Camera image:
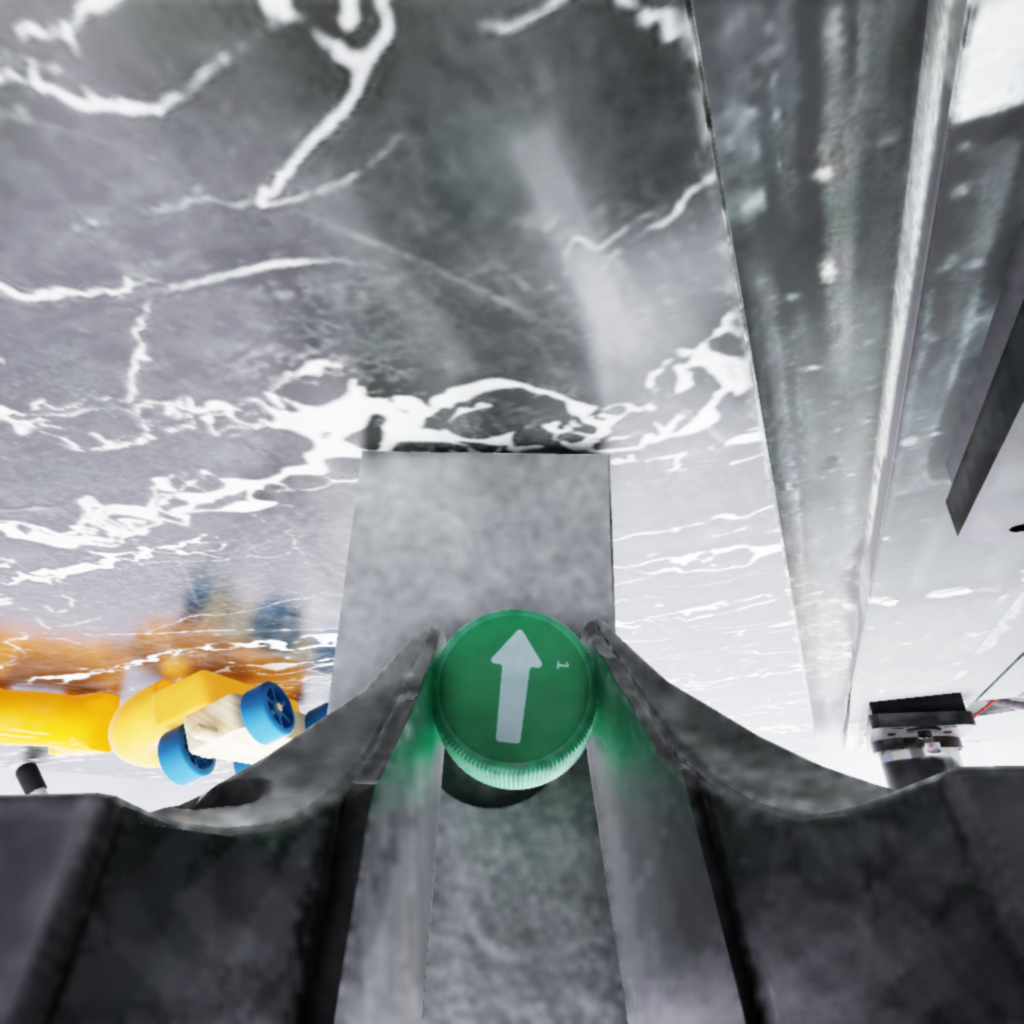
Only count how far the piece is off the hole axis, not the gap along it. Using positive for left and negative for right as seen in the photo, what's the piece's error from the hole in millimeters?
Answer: -5.1 mm
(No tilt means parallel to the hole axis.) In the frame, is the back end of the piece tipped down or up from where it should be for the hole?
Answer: up
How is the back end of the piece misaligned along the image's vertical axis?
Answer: Tilted up
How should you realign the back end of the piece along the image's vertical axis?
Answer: Tilt it down
